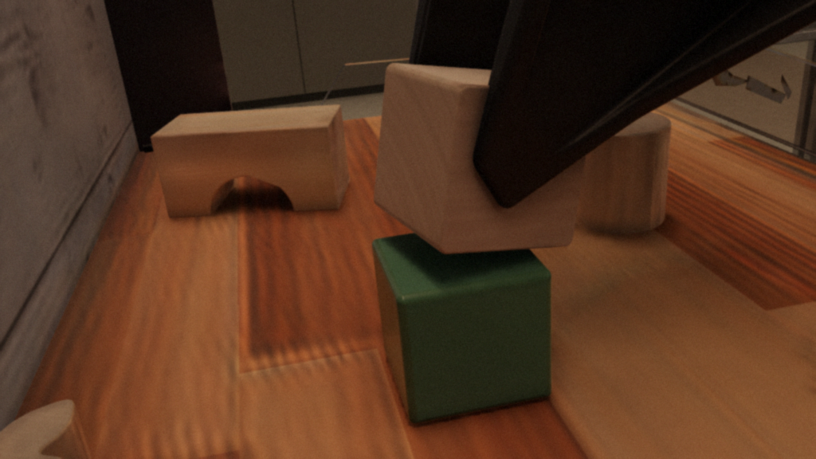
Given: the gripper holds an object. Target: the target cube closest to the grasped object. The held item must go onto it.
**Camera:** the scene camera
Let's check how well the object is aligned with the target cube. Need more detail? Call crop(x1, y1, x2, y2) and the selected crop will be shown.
crop(330, 20, 670, 360)
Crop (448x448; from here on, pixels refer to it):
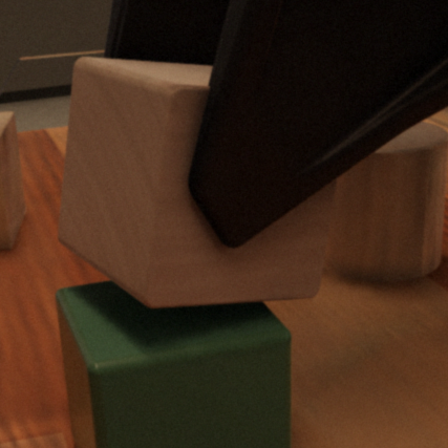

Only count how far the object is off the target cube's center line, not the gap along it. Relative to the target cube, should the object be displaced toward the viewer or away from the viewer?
Toward the viewer

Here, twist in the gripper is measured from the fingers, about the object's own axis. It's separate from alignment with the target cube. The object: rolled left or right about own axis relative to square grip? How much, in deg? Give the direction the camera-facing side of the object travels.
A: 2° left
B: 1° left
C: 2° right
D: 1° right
C

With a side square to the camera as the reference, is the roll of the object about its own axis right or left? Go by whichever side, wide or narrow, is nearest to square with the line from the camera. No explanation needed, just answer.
right

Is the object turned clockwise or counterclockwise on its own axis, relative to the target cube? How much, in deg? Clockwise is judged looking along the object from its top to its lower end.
13° counterclockwise

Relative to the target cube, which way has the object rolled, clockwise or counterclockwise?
counterclockwise

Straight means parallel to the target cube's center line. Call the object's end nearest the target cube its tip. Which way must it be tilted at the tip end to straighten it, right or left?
right

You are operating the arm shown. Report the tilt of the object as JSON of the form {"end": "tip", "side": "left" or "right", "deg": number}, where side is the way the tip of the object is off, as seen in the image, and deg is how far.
{"end": "tip", "side": "left", "deg": 10}

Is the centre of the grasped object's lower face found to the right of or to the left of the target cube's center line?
right

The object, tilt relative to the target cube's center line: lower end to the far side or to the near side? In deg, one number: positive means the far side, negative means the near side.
-7

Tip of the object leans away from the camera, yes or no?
No

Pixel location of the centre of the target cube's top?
(165, 307)

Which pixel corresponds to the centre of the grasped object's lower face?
(182, 271)

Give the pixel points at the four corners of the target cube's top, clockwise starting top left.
(52, 286), (227, 258), (296, 331), (87, 368)

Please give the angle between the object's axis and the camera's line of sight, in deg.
73

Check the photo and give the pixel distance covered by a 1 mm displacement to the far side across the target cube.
2.9

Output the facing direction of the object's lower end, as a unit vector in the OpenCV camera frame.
[-0.11, 0.95, 0.30]

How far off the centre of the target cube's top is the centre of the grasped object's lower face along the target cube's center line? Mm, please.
4 mm

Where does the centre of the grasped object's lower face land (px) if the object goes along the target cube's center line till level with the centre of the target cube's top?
(183, 294)

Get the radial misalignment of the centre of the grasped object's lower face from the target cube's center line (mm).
5
